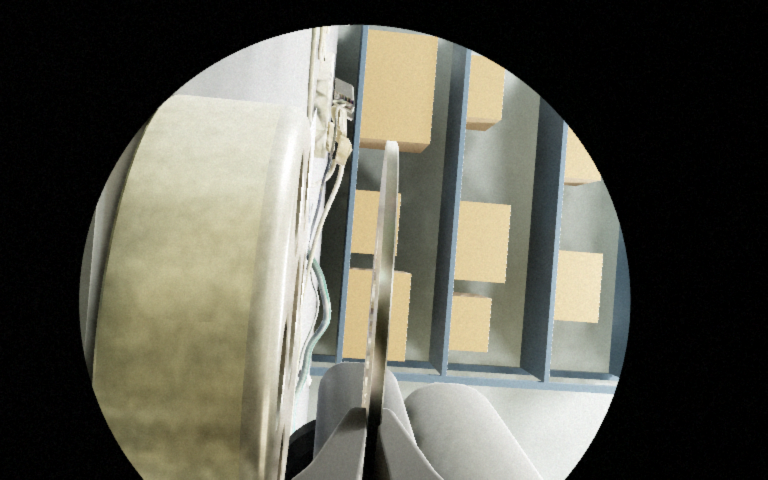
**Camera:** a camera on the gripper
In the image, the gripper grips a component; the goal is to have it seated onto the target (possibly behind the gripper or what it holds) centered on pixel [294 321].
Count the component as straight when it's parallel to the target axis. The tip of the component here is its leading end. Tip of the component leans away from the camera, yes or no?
Yes
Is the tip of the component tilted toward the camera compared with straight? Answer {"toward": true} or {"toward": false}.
{"toward": false}
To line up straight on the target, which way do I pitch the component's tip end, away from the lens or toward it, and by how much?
Toward the lens, 3°
